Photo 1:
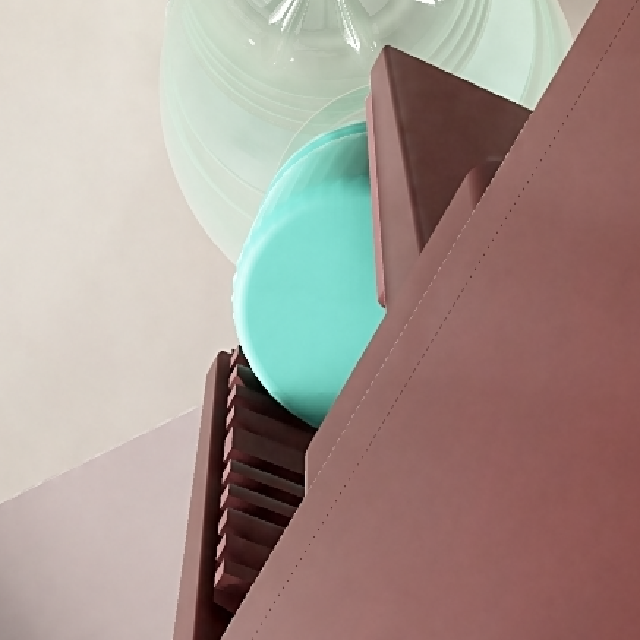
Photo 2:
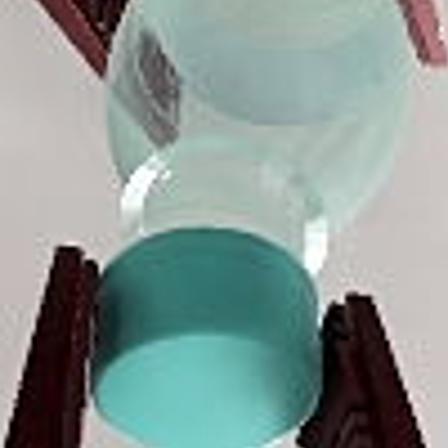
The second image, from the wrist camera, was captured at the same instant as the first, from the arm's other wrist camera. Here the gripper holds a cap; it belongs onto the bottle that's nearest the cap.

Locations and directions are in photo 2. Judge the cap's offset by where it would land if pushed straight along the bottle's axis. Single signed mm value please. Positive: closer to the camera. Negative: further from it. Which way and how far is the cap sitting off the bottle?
-2.4
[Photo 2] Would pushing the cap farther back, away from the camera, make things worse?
Yes
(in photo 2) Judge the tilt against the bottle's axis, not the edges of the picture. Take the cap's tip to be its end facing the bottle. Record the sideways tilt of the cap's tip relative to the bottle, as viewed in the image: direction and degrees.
Left, 11°
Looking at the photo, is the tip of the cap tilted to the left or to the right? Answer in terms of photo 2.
To the left.
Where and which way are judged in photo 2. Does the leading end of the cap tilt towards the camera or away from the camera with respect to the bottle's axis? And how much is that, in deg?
Towards, 10 deg
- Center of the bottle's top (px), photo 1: (407,215)
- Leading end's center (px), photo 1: (400,252)
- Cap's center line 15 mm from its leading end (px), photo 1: (381,311)
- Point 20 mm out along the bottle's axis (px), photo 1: (424,270)
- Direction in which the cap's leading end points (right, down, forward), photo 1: [0.12, -0.43, 0.90]
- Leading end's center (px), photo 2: (204,305)
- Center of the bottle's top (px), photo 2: (222,232)
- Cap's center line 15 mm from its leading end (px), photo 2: (204,388)
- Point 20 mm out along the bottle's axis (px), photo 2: (202,309)
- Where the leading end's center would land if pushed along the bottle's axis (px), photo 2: (220,244)
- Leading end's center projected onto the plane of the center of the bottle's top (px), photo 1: (388,209)
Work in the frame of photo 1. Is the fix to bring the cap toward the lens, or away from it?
Away from the lens, 1.4 mm.
